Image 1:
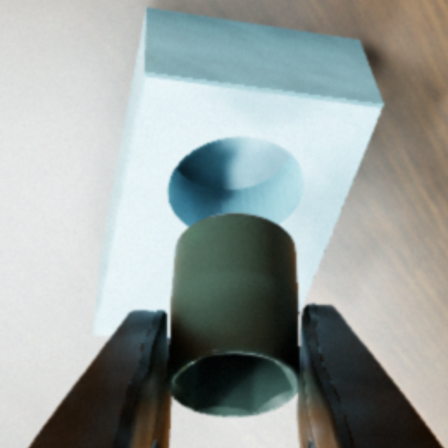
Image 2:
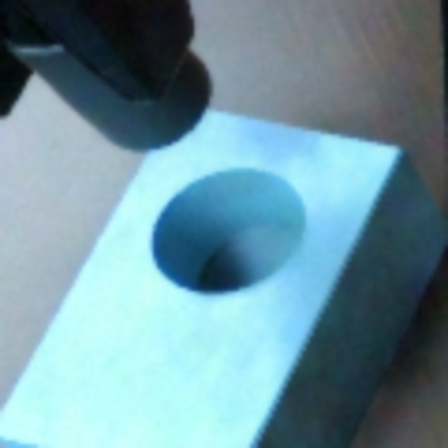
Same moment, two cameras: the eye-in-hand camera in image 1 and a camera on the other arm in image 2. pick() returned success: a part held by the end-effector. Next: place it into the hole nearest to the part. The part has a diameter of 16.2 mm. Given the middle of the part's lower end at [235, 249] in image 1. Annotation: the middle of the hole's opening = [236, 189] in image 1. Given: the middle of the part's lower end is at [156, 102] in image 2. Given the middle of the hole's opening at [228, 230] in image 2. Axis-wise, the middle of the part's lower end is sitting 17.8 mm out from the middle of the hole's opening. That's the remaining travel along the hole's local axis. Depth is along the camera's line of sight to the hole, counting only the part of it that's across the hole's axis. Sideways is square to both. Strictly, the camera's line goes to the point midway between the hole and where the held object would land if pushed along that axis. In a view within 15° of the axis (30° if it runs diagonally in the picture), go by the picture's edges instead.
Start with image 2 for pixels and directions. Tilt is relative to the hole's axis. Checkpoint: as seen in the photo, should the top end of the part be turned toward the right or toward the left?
right
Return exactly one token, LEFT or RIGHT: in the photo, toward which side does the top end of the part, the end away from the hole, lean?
LEFT
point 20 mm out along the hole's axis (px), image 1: [248, 292]
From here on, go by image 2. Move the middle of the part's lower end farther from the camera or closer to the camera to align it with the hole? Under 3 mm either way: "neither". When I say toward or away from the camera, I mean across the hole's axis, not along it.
closer
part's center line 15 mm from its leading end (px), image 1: [234, 353]
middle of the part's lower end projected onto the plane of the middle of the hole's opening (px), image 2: [227, 194]
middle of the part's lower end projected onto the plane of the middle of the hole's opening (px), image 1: [226, 160]
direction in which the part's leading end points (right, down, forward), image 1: [-0.02, -0.64, 0.77]
